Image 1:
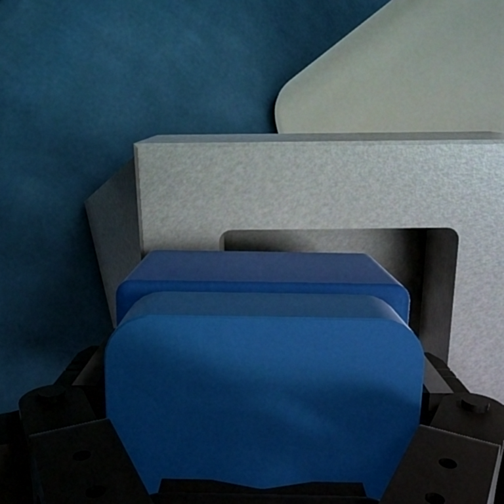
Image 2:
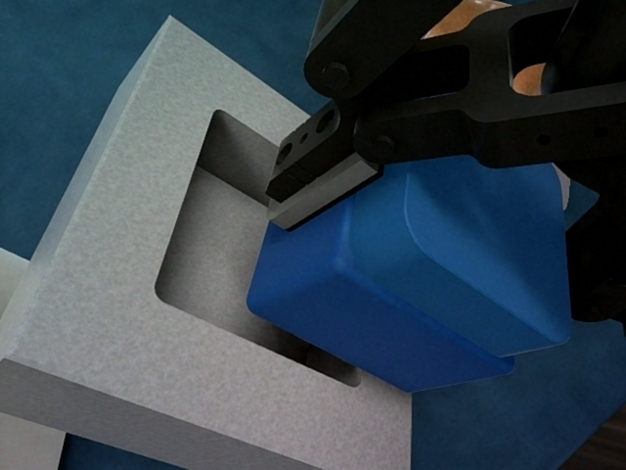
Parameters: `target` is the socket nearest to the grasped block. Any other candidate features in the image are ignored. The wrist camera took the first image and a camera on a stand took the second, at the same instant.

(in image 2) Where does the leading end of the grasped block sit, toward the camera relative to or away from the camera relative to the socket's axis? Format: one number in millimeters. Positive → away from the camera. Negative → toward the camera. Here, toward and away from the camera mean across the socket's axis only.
19
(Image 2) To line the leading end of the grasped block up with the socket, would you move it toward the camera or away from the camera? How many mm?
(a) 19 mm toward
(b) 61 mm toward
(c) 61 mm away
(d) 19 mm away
a
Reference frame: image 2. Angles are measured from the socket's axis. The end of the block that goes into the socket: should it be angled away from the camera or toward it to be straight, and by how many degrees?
Toward the camera, 3°
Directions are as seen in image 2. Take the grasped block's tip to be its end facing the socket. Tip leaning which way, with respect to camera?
Away from the camera.
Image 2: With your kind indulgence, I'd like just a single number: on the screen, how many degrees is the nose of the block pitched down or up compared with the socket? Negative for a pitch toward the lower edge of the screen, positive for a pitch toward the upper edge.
+2°
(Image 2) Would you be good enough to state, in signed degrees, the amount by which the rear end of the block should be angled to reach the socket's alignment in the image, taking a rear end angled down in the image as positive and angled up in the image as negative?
-2°
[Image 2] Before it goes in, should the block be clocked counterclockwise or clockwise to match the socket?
counterclockwise
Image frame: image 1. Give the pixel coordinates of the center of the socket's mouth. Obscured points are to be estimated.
x=335, y=340
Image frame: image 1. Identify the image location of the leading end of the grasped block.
x=257, y=359
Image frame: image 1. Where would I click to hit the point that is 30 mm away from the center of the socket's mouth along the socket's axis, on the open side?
x=354, y=390
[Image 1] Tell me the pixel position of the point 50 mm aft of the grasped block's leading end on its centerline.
x=261, y=453
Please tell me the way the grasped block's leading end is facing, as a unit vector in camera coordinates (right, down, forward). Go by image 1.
[-0.01, -0.19, 0.98]
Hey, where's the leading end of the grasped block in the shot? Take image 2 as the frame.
x=352, y=261
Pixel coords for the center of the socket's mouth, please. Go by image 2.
x=286, y=244
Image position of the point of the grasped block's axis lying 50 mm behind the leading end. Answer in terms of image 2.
x=483, y=201
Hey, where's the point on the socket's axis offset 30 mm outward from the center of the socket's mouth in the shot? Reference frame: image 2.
x=354, y=200
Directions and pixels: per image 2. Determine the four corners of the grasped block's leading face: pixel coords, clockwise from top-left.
x=294, y=132, x=428, y=228, x=413, y=396, x=242, y=309
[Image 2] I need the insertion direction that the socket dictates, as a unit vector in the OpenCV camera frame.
[-0.63, 0.39, 0.67]
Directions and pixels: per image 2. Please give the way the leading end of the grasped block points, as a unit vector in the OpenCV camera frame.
[-0.62, 0.34, 0.71]
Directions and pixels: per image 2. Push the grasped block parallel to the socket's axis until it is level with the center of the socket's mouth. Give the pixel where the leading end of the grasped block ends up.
x=345, y=265
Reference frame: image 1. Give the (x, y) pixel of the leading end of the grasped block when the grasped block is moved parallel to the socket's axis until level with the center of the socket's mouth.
x=257, y=354
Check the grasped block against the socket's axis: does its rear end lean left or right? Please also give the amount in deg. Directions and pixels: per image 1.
Right, 1 degree
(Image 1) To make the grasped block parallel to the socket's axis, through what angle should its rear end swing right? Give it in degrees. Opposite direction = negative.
-1
